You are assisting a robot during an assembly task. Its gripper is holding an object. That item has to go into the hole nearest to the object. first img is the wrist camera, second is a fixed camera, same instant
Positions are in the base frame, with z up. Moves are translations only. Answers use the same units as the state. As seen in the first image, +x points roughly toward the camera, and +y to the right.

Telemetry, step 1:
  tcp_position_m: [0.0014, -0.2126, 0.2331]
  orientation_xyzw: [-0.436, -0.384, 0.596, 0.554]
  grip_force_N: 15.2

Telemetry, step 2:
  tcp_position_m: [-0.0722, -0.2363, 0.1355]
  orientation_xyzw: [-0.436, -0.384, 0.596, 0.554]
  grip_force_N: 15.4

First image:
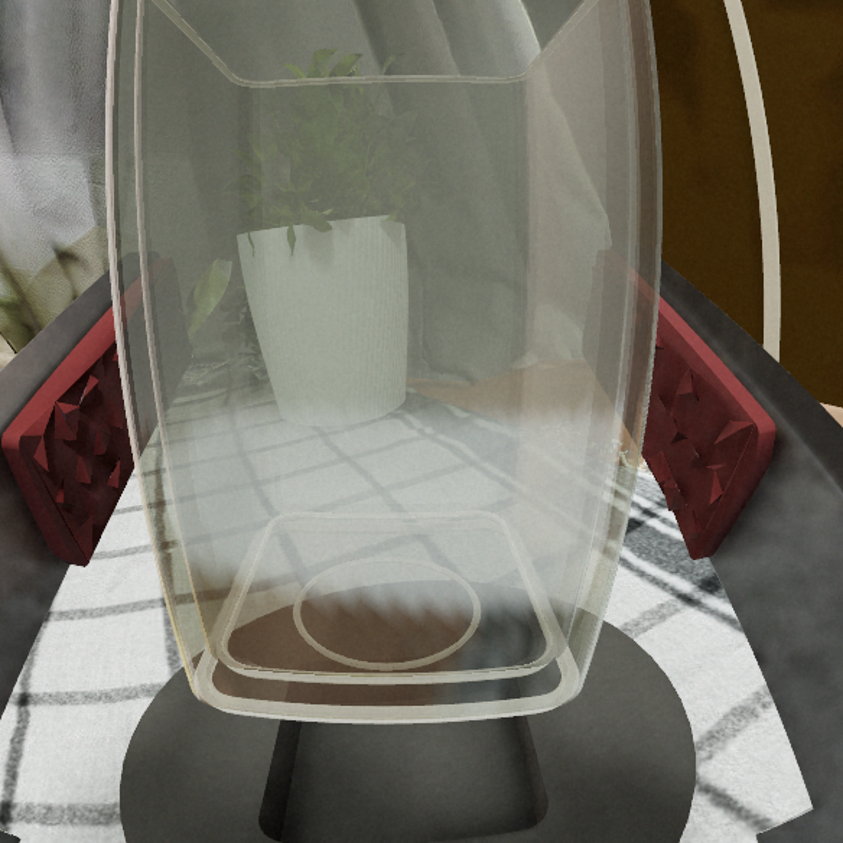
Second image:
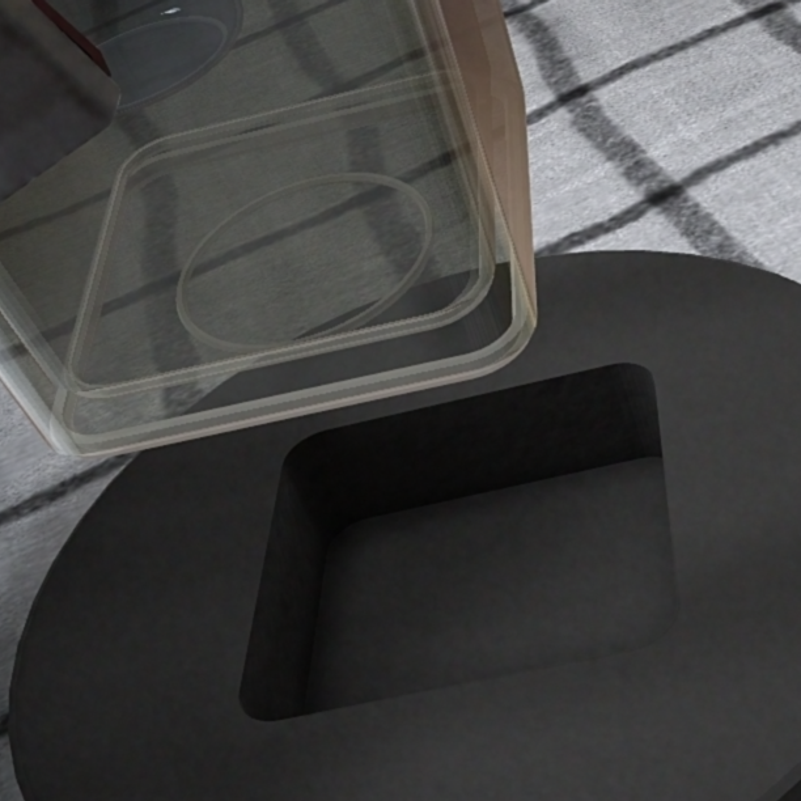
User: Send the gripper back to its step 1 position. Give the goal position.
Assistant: [0.0014, -0.2126, 0.2331]

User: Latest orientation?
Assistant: [-0.436, -0.384, 0.596, 0.554]

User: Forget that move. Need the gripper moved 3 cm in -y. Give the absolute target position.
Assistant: [-0.0722, -0.2663, 0.1355]

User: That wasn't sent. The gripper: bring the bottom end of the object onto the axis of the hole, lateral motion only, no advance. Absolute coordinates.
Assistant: [-0.0763, -0.2375, 0.1355]
